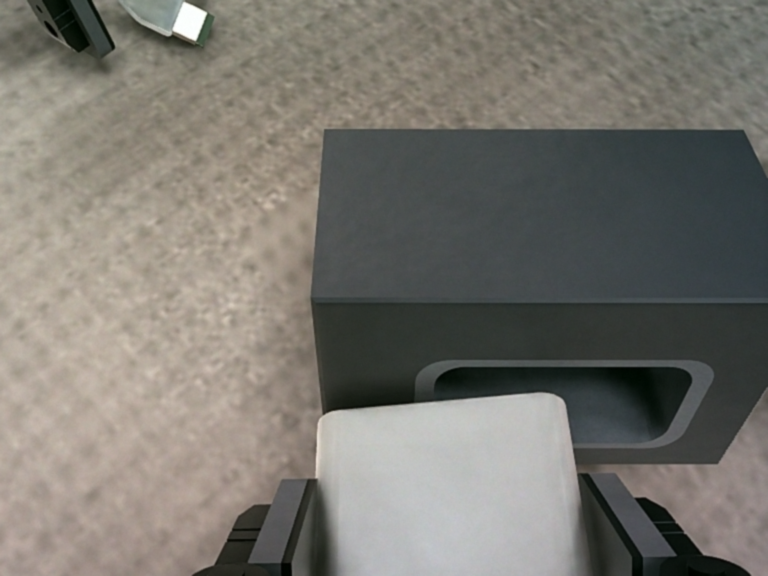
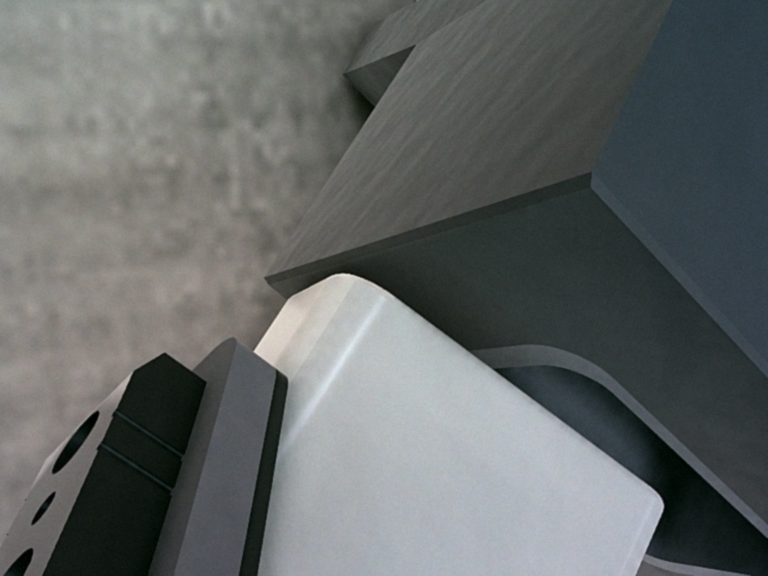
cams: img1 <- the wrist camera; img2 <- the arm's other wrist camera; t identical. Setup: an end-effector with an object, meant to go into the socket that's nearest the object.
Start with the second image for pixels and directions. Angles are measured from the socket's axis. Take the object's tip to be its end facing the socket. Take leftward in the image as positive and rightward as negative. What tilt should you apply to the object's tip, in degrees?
3°
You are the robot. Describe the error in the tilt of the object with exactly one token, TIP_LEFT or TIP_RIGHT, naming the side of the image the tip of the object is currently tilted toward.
TIP_RIGHT
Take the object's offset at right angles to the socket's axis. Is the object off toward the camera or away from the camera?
toward the camera
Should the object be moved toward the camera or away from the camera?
away from the camera
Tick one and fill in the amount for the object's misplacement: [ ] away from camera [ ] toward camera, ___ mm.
Toward camera, 11.2 mm
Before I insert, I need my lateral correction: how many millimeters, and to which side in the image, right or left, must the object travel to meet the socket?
20.7 mm, right
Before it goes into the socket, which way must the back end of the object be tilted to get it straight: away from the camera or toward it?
The back end must be tilted 5° toward the camera.
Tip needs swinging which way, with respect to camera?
Away from the camera.
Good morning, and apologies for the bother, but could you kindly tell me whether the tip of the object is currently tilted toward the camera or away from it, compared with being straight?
Toward
